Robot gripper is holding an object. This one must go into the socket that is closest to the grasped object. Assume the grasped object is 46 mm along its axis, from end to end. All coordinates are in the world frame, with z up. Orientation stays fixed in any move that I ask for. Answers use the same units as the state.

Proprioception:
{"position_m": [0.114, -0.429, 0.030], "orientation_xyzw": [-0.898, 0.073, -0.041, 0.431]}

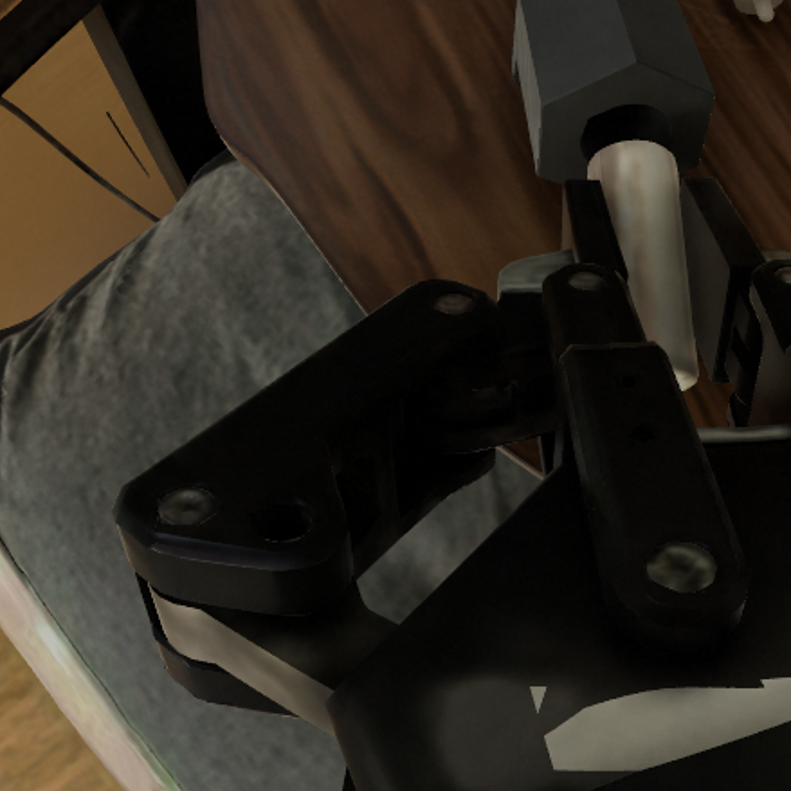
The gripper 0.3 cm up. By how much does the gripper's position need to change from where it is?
[0.000, 0.000, 0.003]

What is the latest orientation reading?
[-0.898, 0.073, -0.041, 0.431]
